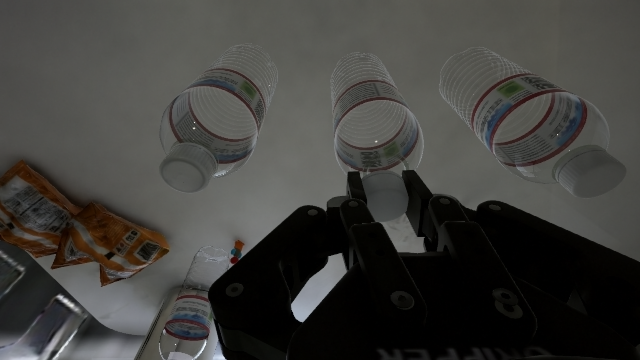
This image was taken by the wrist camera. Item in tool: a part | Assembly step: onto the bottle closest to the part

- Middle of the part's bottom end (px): (380, 188)
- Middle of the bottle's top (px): (386, 173)
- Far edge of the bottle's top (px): (390, 190)
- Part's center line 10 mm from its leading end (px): (382, 200)
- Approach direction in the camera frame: [0.00, -0.61, 0.79]
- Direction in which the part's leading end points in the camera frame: [0.00, -0.64, 0.77]
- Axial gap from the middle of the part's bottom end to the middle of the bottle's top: 16.3 mm
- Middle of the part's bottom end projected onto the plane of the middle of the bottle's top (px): (375, 172)
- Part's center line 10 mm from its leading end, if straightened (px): (383, 200)
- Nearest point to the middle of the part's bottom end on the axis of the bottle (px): (391, 189)
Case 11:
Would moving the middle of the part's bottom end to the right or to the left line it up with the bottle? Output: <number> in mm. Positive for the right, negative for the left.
+6.0
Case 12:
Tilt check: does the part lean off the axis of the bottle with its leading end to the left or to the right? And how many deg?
Right, 1°
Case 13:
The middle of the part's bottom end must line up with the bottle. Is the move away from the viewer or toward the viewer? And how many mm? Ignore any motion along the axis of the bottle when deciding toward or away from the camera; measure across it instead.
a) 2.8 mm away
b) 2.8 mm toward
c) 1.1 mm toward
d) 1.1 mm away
a
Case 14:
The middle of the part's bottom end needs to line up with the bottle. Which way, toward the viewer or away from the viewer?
Away
